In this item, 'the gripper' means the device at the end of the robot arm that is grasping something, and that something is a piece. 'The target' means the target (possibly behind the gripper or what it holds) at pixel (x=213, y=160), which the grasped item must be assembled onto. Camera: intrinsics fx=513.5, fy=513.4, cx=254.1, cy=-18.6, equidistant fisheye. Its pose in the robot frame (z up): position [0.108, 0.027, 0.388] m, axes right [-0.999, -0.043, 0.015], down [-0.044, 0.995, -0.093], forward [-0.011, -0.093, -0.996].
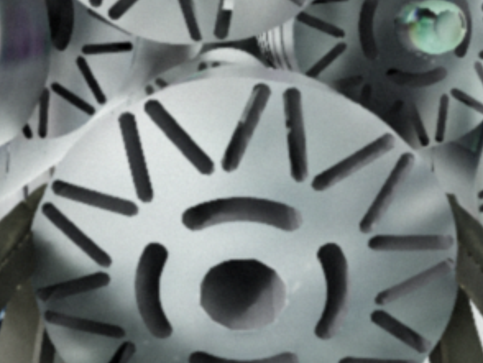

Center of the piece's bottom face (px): [246, 217]
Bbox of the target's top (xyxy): [114, 59, 314, 251]
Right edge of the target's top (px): [315, 159]
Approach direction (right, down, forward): [-0.01, 0.09, 1.00]
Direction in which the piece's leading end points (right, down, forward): [0.00, 0.11, 0.99]
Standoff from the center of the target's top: 66.3 mm
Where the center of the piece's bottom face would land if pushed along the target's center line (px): [246, 153]

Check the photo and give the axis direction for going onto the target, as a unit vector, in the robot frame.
[0.00, 0.00, -1.00]

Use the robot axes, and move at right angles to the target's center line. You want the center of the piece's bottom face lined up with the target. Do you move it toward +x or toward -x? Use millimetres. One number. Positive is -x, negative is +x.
-12.0

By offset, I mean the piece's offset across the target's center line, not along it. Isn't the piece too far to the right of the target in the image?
Yes

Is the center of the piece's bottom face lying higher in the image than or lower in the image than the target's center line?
Higher

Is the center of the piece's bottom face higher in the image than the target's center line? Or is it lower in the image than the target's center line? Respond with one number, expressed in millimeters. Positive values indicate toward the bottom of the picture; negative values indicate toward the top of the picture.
-2.7

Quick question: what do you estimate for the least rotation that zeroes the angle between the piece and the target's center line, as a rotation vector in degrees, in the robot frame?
[-1, -1, 0]
